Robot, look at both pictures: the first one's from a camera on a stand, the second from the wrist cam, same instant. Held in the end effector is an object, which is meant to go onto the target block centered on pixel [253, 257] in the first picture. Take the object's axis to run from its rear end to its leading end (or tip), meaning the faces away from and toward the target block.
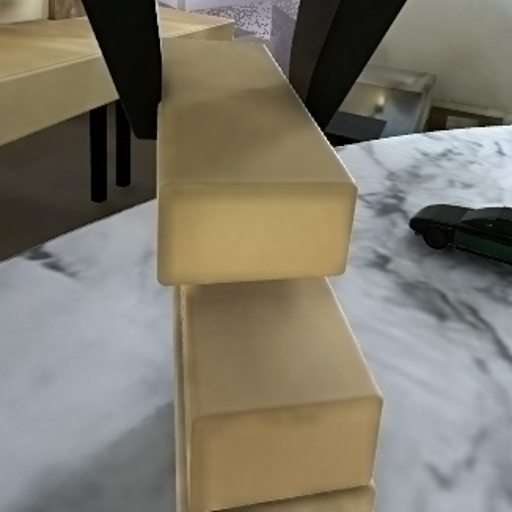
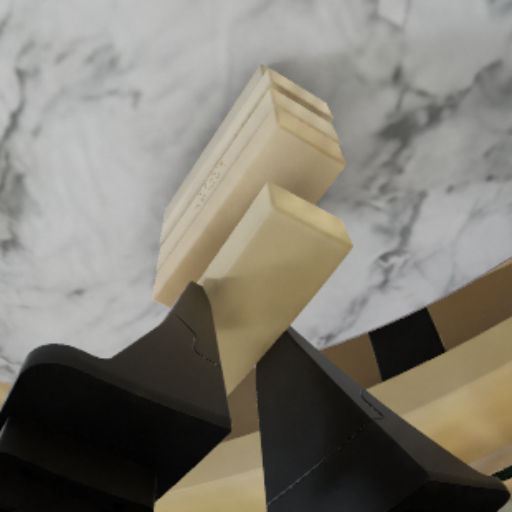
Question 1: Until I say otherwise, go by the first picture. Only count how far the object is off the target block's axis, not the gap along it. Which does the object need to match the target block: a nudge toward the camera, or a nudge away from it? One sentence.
It needs a nudge toward the camera.

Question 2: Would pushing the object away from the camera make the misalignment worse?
Yes

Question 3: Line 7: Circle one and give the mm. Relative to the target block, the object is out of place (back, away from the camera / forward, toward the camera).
Back, away from the camera, 11.4 mm

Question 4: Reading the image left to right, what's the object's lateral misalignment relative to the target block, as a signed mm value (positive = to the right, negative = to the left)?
-5.6 mm

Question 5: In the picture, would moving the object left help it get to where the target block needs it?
No

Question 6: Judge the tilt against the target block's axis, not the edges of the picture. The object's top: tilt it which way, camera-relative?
Away from the camera.

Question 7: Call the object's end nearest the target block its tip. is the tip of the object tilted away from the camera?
yes

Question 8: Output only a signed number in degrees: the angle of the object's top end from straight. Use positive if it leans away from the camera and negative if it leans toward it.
-4.1
